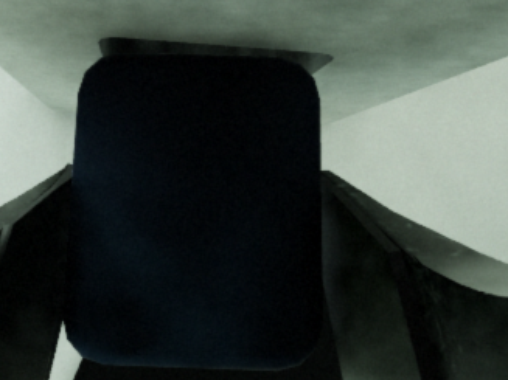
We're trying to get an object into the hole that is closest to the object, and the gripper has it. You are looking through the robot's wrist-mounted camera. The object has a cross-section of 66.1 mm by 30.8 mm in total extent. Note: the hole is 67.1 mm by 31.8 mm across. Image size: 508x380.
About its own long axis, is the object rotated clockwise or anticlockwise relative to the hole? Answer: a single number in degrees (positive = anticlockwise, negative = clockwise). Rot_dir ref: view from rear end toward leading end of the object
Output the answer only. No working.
6
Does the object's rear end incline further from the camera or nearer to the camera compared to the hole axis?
Further
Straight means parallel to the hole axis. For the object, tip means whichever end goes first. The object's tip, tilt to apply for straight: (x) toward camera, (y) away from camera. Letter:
y
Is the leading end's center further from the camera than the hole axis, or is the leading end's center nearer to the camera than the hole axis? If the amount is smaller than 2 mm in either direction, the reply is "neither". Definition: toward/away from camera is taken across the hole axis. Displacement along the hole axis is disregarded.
Nearer
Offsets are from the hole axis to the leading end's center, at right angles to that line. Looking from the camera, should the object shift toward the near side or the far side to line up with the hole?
Far side
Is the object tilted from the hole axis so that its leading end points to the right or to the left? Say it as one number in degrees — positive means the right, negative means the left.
-1
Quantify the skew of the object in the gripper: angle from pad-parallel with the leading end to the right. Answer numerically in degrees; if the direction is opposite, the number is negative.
1
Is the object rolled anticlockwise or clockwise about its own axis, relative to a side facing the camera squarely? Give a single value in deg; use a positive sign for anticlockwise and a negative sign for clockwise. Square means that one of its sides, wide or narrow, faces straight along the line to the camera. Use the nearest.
0
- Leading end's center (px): (199, 61)
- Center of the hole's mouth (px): (213, 60)
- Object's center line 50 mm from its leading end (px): (194, 237)
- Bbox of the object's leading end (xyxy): [101, 48, 299, 72]
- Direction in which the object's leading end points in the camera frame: [0.03, -0.99, 0.17]
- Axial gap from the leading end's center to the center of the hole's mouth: 1.6 mm
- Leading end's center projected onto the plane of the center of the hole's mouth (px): (200, 56)
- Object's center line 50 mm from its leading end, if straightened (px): (191, 238)
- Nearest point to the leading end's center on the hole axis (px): (212, 65)
